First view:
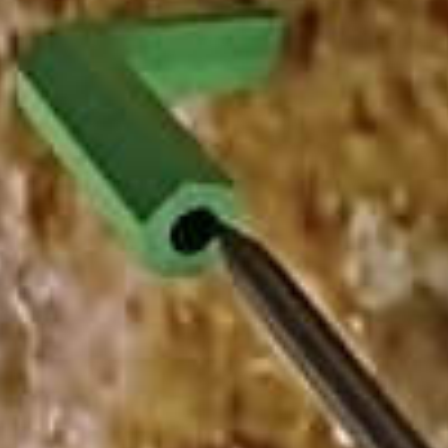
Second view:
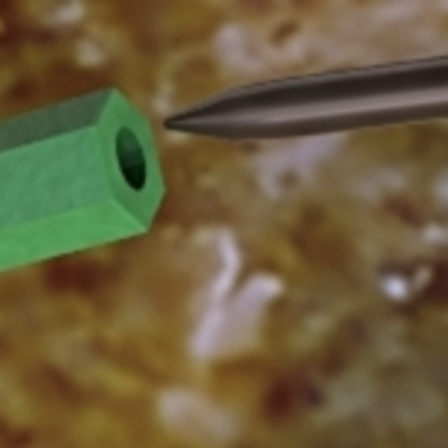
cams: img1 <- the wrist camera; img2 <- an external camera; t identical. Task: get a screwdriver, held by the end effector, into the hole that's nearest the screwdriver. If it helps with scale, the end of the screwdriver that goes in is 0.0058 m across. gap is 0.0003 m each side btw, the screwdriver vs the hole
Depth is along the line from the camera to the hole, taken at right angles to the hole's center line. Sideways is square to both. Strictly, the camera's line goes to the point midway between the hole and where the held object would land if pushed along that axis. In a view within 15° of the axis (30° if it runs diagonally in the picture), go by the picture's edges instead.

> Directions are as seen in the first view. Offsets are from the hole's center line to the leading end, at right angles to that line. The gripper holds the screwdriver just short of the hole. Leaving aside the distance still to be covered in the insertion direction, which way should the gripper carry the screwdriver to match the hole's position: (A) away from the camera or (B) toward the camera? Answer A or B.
A
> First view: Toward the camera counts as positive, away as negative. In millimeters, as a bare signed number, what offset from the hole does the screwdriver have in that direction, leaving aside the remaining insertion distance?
2
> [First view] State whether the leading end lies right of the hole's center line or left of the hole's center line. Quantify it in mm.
3 mm right
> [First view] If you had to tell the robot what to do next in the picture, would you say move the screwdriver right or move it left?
I'd say move it left.
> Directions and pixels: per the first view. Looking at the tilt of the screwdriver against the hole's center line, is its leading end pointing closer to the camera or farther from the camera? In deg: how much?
8° closer
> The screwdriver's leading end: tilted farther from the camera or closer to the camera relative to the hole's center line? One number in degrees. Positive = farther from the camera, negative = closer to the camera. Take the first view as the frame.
-8
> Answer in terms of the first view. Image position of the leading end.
[216, 223]
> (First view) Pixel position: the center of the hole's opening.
[194, 230]
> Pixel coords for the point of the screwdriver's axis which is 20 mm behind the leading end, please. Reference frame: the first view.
[299, 328]
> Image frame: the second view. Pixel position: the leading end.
[165, 124]
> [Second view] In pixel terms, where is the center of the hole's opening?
[131, 158]
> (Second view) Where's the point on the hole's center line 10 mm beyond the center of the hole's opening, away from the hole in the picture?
[224, 132]
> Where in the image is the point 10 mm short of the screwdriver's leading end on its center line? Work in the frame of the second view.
[263, 111]
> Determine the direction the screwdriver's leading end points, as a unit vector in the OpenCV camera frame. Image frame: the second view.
[-0.87, 0.03, 0.50]
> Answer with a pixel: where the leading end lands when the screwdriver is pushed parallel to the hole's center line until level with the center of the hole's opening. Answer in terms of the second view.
[132, 133]
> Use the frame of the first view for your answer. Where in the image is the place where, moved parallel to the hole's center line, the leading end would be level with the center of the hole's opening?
[204, 208]
